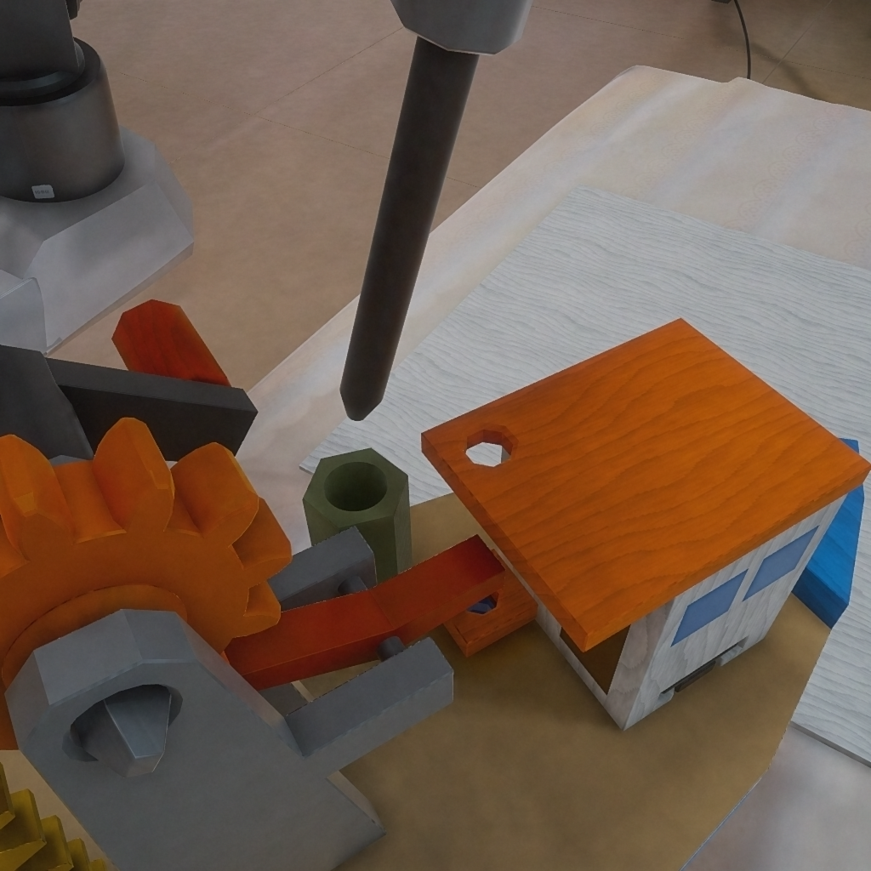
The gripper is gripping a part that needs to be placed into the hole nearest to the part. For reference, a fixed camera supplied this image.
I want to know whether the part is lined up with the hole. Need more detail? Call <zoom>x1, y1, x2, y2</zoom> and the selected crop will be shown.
<zoom>260, 260, 540, 540</zoom>
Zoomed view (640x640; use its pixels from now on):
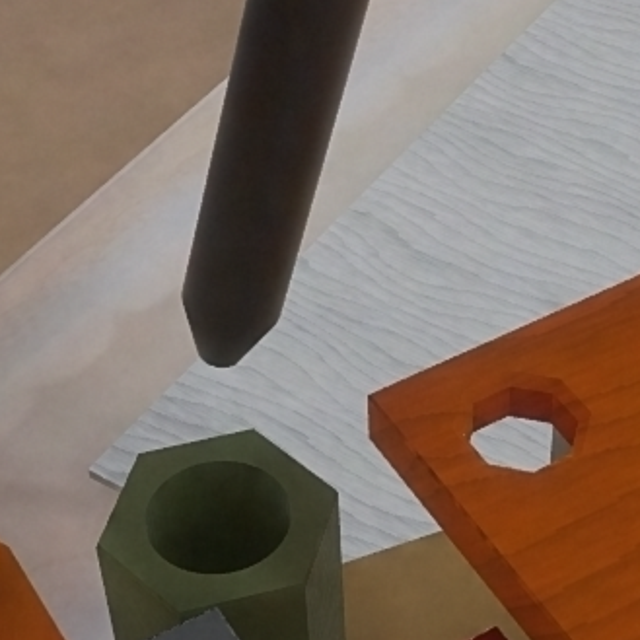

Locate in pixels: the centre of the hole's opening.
x=218, y=516

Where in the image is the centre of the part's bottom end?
x=219, y=352

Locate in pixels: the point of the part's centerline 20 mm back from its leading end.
x=258, y=195

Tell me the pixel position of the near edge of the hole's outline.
x=224, y=573

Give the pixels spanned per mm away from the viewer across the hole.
8.1

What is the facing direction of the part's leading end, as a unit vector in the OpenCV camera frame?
[-0.24, 0.64, 0.73]

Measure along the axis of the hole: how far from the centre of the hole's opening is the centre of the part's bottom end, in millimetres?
15 mm

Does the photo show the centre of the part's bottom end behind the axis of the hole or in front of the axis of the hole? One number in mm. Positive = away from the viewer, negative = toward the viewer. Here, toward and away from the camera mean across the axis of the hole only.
7

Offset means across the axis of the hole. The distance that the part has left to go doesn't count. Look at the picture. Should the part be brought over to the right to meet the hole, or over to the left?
left

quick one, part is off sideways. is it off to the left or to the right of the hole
to the right

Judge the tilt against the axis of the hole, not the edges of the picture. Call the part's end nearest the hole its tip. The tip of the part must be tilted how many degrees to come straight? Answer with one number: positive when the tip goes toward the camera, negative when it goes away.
+4°

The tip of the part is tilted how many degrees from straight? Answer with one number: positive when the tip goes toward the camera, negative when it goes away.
-4°

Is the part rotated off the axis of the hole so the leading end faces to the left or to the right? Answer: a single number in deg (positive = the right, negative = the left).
-14

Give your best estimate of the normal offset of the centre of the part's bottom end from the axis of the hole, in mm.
7
